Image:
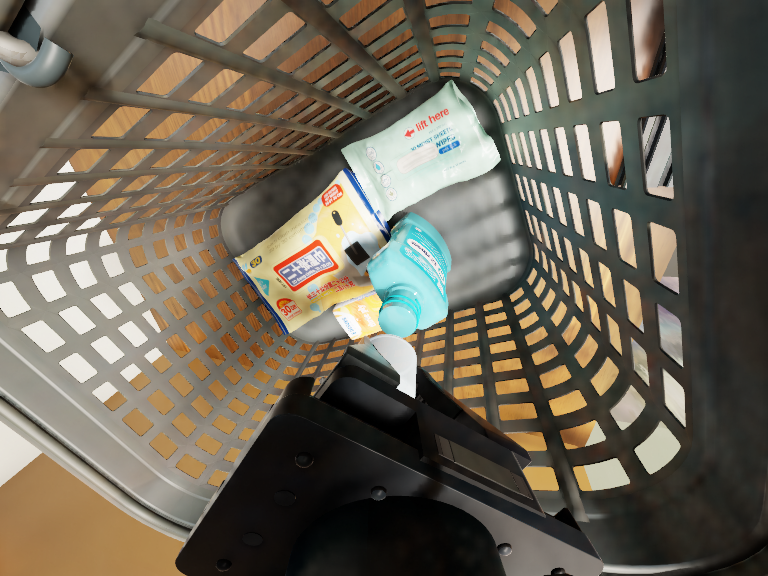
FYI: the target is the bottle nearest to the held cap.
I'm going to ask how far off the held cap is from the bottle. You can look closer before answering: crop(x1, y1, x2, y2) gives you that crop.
crop(350, 280, 460, 390)
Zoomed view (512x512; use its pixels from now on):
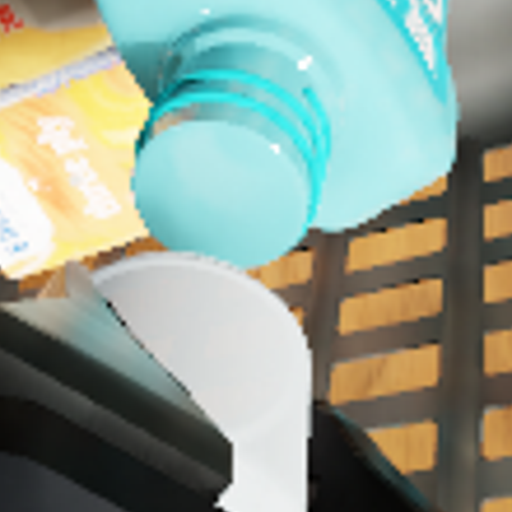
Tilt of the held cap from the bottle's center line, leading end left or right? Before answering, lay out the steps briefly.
Leading end at (177, 341)
10 mm back along its center line: (170, 397)
If it were straight, that would be at (160, 396)
The difference has a component of 10.7 px right
At about 8.06 px/mm, that's 10.7 / 8.06 = 1.3 mm
Its tail end leans asin(1.3 / 10) = 7° that way, so its leading end points left
=> Left
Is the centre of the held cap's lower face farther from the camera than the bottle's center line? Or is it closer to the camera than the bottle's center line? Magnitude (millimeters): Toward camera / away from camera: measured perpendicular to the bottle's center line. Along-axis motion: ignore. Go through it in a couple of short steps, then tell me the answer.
Leading end at (177, 341), bottle at (216, 201)
Gap along the axis ≈ 23.8 mm
Pushed straight on, it lands at (213, 232)
Its miss has a component of 30.3 px farther from the camera
Scale that way ≈ 5.42 px/mm
Offset = 30.3 / 5.42 = 5.6 mm
=> Farther, 5.6 mm
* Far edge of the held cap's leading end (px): (152, 420)
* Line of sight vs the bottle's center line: 38°
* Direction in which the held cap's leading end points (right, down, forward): [0.10, -0.49, 0.86]
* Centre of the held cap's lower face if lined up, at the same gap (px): (180, 308)
